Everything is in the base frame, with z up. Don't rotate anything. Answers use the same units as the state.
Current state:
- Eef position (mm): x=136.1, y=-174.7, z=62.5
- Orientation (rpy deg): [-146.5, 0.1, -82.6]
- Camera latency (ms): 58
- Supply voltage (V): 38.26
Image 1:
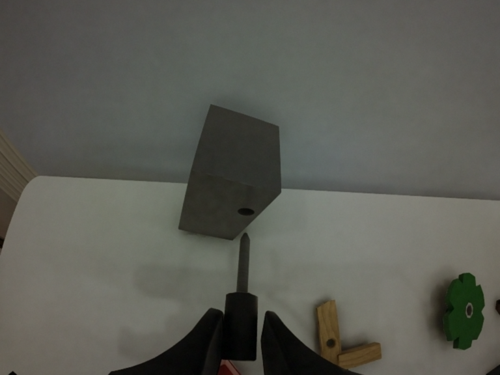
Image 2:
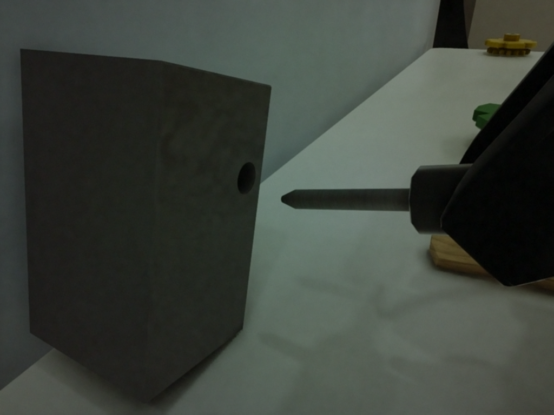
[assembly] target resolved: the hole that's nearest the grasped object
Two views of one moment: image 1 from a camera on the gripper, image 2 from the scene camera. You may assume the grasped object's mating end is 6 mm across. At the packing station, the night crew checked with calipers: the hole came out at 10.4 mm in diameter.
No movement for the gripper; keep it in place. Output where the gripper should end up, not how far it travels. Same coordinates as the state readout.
x=136.1, y=-174.7, z=62.5
